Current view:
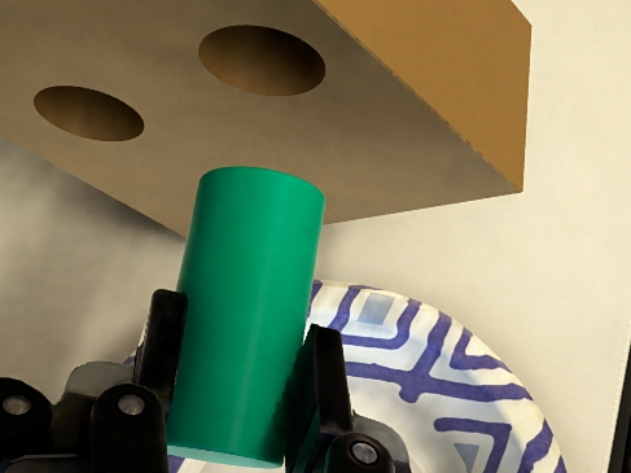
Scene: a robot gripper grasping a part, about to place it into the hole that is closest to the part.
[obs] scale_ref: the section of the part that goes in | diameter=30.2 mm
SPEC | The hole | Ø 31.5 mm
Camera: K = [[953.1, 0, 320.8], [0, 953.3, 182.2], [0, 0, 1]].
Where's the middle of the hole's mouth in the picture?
(262, 62)

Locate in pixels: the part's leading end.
(262, 190)

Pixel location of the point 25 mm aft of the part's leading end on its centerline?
(244, 292)

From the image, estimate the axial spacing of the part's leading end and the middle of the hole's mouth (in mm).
32.4

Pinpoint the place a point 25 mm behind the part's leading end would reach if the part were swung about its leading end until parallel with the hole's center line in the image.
(244, 290)

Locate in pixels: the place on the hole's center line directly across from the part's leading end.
(239, 180)

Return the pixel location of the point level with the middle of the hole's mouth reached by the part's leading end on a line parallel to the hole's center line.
(284, 74)

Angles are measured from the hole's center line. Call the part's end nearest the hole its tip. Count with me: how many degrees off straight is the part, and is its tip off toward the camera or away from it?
4 degrees, toward the camera.

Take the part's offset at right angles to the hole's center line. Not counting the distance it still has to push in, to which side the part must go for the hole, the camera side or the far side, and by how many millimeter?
To the camera side, 3.2 mm.

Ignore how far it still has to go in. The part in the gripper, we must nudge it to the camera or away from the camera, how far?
To the camera, 3.2 mm.

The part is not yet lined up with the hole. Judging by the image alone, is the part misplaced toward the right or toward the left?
Toward the right

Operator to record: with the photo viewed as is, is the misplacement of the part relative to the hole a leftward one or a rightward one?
Rightward
